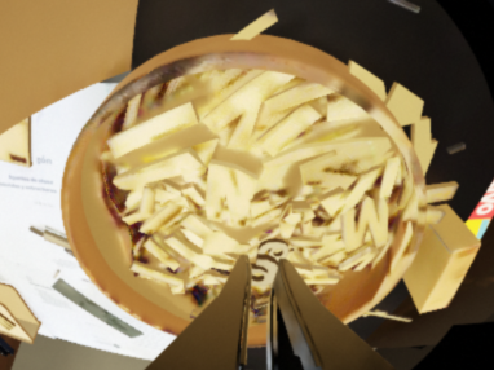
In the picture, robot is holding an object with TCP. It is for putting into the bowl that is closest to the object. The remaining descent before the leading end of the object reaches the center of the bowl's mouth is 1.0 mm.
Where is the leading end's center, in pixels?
(261, 268)

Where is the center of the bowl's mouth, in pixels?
(240, 265)

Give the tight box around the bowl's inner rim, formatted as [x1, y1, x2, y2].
[68, 70, 418, 344]

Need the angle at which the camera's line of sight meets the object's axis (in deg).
49°

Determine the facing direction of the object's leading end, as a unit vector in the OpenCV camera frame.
[-0.02, -0.69, 0.72]

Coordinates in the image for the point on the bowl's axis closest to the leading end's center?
(240, 267)

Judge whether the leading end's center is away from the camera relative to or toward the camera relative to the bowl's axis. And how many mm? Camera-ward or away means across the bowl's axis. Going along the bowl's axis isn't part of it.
away, 0.5 mm

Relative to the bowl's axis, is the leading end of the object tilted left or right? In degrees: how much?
right, 1°

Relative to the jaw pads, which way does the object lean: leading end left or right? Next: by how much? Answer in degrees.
Can't tell exactly from this view: somewhere between 30° left and 12° right. A closer look or another angle would help.
